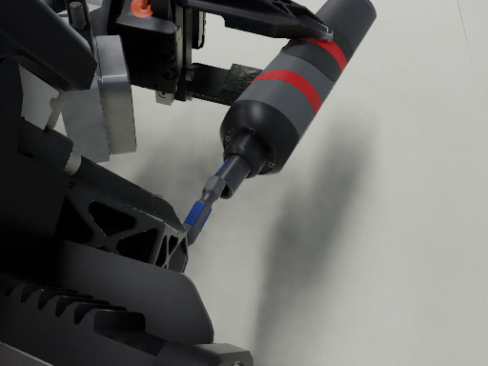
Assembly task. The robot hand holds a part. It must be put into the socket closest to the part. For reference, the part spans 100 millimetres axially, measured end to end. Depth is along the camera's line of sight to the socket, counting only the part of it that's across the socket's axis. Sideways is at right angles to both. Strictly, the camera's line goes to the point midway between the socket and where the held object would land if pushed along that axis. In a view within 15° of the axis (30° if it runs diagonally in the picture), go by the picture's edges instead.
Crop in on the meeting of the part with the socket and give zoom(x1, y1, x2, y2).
zoom(130, 130, 240, 240)
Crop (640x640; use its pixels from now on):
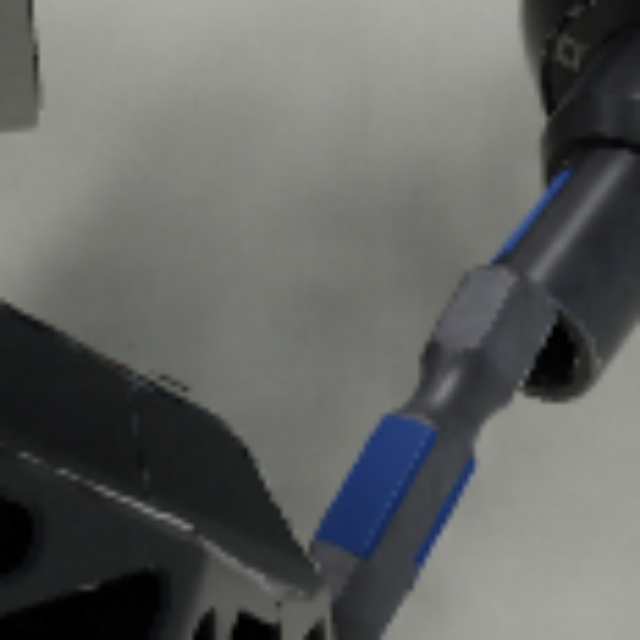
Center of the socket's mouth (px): (528,344)
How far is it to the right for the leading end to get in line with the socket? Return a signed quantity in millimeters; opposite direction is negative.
2.7
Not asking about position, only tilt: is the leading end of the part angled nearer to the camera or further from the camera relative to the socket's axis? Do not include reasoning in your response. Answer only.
Nearer
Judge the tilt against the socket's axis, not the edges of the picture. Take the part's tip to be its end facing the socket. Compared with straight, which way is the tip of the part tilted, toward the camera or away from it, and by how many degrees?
Toward the camera, 8°
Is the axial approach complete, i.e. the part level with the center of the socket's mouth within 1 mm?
Yes
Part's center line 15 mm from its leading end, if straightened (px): (395,447)
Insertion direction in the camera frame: [0.43, -0.62, 0.65]
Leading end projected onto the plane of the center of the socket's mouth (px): (518,287)
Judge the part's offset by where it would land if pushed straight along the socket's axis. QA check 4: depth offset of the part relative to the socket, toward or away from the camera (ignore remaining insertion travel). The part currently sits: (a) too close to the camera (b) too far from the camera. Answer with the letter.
a
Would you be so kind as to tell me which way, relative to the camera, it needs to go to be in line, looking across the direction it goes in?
Away from the camera
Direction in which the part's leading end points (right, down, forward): [0.39, -0.75, 0.53]
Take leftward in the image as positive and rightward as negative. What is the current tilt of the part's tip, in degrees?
7°
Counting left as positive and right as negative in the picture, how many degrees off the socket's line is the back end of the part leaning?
-7°
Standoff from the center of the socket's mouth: 0.5 mm
